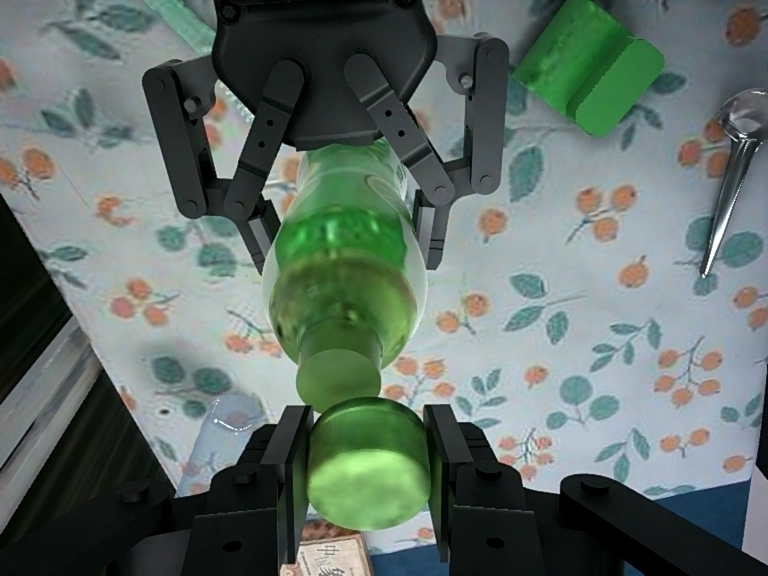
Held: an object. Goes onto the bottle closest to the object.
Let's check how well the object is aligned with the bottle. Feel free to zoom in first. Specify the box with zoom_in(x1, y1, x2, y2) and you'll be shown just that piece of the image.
zoom_in(290, 340, 510, 560)
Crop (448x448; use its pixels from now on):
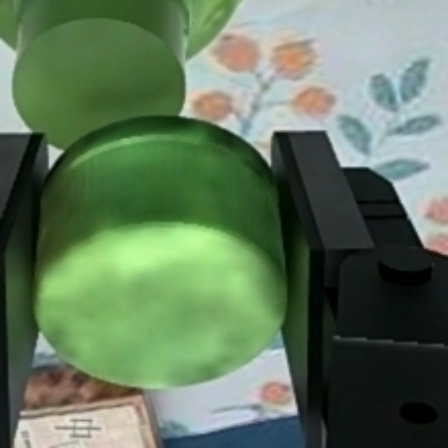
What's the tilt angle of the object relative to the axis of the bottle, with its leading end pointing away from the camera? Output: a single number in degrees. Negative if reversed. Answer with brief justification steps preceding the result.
Leading end at [160, 203]
10 mm back along its center line: [160, 265]
If it were straight, that would be at [160, 262]
The difference has a component of 3.0 px further from the camera
At about 6.04 px/mm, that's 3.0 / 6.04 = 0.5 mm
Its back end leans asin(0.5 / 10) = 3° that way, so its leading end points nearer to the camera
Answer: -3
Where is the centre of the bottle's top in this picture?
[99, 90]
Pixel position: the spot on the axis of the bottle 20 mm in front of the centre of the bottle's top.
[91, 187]
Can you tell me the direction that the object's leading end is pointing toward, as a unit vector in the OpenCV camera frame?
[-0.02, -0.52, 0.85]
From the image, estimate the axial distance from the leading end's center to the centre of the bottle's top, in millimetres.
22.8 mm
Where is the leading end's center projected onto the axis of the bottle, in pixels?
[90, 203]
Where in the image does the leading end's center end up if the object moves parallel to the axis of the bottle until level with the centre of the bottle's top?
[161, 91]
